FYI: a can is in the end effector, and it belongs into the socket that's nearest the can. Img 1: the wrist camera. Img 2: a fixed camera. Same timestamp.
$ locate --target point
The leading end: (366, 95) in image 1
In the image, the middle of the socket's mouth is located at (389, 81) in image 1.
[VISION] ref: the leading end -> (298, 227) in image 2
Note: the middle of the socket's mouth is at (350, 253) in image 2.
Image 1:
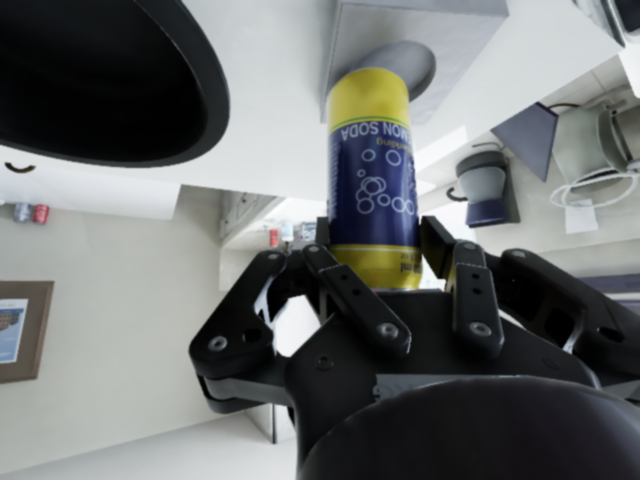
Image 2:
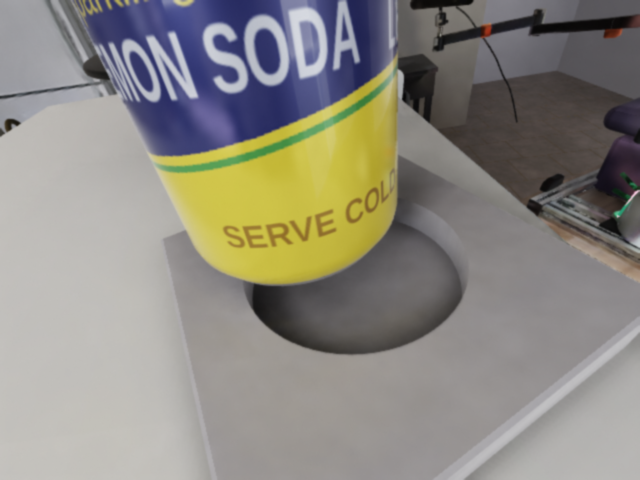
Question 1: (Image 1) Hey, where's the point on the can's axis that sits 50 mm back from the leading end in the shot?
(368, 155)
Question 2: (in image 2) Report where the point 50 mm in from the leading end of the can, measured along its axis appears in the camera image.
(254, 35)
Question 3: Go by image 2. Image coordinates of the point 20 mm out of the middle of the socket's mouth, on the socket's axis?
(345, 195)
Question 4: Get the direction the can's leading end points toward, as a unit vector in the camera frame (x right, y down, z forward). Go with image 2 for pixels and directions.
[0.15, 0.78, 0.60]
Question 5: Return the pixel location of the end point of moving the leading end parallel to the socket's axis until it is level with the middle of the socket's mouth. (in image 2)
(300, 237)
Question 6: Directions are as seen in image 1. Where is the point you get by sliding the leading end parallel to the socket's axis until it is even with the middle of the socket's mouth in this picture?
(365, 90)
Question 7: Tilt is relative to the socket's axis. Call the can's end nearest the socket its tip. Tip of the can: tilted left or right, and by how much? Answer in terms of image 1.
Right by 3°
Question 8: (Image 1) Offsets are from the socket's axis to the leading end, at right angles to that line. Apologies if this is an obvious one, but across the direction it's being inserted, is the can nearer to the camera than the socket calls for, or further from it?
further
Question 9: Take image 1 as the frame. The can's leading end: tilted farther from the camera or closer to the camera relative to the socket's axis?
Farther
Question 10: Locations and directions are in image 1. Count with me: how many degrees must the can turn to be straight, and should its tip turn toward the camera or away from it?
2 degrees, toward the camera.
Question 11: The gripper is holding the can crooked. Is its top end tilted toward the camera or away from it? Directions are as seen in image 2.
away
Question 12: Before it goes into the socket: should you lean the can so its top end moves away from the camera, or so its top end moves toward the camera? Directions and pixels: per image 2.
toward
